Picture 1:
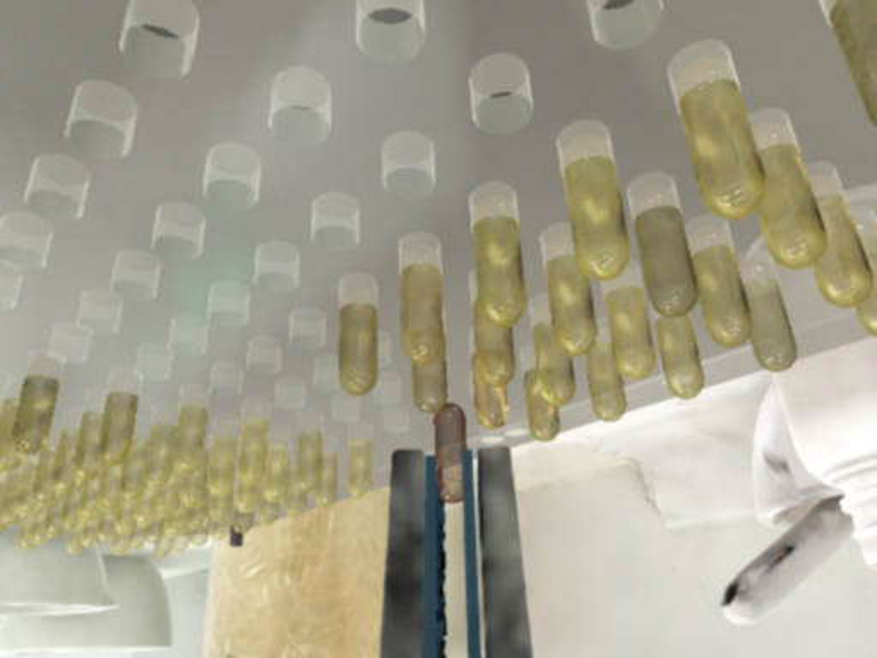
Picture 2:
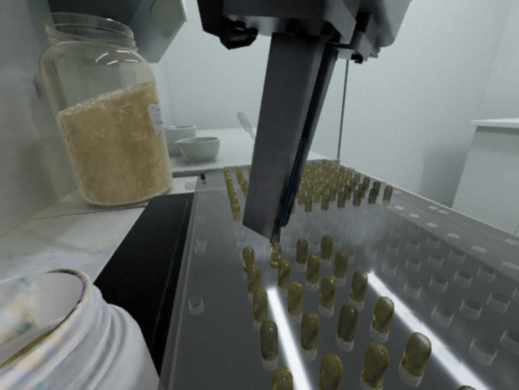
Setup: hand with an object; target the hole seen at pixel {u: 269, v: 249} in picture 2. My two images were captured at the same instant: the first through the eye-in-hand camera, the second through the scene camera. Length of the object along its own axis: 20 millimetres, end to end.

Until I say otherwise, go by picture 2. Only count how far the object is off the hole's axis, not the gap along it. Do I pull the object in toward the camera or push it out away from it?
Push it out away from the camera, 5.3 mm.

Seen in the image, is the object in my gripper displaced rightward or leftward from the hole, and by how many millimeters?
Rightward, 3.2 mm
